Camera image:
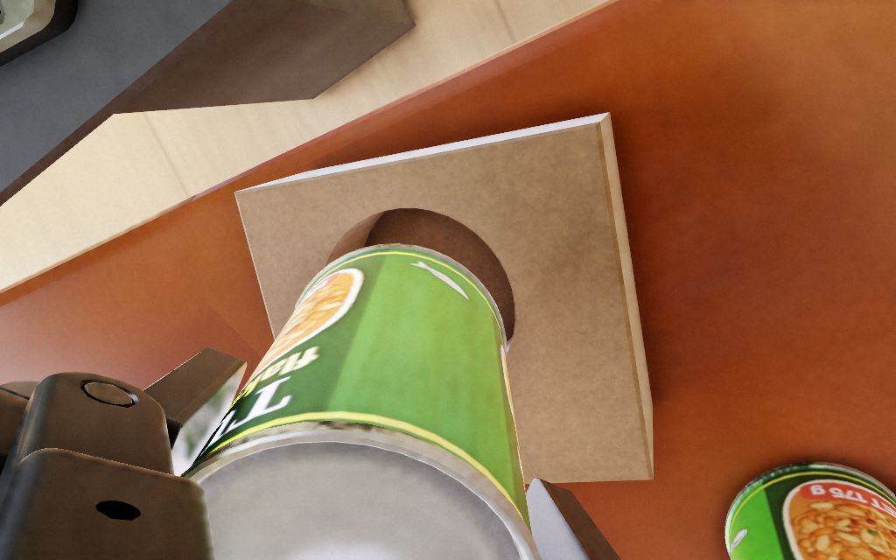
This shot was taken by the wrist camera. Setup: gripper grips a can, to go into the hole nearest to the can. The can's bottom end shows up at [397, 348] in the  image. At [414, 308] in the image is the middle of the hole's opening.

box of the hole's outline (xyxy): [321, 208, 514, 401]
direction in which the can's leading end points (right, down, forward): [0.02, -0.30, 0.95]
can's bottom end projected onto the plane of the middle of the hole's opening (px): [418, 325]
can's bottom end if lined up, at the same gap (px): [392, 330]

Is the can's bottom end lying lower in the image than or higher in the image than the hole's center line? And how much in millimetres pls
5 mm lower

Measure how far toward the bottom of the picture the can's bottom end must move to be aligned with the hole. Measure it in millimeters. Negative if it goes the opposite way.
-5

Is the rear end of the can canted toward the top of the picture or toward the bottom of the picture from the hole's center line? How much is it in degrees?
0.8 deg down

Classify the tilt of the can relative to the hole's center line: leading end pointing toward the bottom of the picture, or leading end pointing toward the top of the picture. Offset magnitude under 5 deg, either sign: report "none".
none

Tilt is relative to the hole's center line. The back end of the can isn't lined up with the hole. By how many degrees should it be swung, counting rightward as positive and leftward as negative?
-14.5°

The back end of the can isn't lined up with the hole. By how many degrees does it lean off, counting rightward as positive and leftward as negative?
+14.5°
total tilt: 14.5 deg
